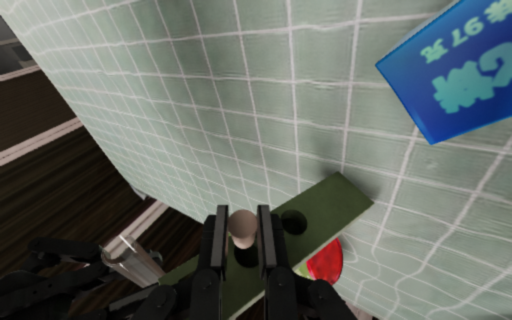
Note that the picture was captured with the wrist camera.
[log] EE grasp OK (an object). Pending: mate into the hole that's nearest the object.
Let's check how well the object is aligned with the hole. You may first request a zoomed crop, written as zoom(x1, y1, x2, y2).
zoom(200, 190, 300, 290)
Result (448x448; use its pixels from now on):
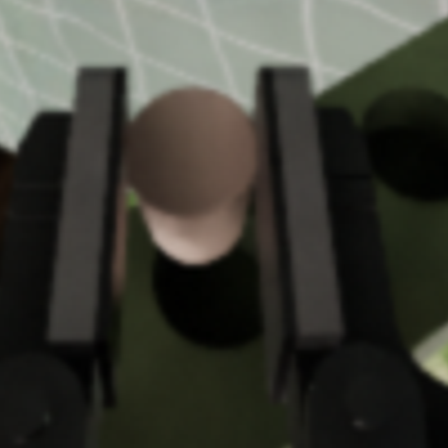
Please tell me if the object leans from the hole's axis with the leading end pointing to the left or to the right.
Right
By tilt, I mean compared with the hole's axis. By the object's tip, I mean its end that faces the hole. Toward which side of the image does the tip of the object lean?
Right
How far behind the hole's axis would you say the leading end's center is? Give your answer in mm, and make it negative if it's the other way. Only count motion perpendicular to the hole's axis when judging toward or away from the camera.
7.1
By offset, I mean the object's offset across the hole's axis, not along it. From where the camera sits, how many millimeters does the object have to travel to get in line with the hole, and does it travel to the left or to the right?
5.1 mm, to the right
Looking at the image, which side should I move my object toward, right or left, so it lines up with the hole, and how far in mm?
Right, 5.1 mm
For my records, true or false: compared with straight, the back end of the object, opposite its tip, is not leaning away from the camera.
True
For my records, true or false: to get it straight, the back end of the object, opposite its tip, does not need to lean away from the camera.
False
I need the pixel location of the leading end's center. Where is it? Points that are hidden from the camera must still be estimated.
[197, 214]
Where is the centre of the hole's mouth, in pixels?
[220, 274]
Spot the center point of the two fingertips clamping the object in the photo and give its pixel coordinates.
[193, 144]
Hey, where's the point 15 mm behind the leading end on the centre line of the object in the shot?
[193, 179]
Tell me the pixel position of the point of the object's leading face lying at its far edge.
[203, 166]
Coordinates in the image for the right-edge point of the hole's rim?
[288, 284]
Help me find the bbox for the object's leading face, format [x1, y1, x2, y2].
[148, 166, 245, 264]
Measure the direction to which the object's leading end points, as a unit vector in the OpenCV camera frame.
[-0.01, 0.63, 0.77]
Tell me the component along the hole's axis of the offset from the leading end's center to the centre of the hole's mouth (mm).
5.7 mm
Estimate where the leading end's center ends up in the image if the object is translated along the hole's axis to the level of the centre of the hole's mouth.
[195, 227]
